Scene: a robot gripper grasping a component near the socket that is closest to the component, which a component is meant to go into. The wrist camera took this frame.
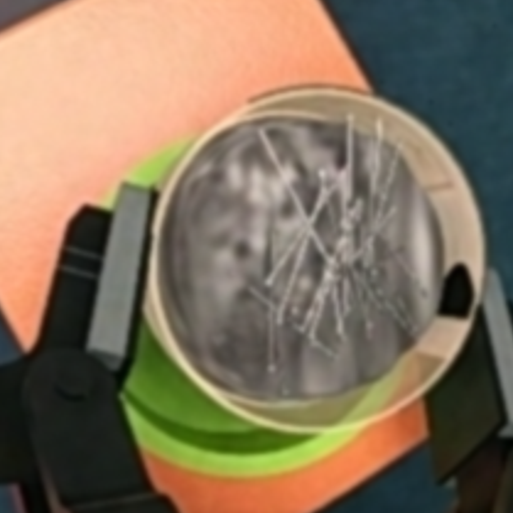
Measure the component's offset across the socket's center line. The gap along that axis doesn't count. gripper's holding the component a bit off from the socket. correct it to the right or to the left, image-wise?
to the left
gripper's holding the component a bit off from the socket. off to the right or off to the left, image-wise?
to the right
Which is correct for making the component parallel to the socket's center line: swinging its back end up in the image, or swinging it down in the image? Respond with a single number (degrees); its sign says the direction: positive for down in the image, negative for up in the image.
1
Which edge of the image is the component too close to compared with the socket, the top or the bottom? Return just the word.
top
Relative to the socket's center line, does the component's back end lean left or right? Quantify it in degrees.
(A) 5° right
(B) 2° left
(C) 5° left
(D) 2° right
D
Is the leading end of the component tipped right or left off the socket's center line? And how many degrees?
2° left
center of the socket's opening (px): (251, 305)
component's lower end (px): (287, 259)
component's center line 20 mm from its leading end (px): (318, 260)
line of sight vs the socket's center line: 13°
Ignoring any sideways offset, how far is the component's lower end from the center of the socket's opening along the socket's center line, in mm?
Unclear from nearly end-on: about 0 to 13 mm. A side view would help.
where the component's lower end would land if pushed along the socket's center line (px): (281, 258)
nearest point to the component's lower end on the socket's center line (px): (256, 307)
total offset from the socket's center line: 11.1 mm
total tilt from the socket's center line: 2°
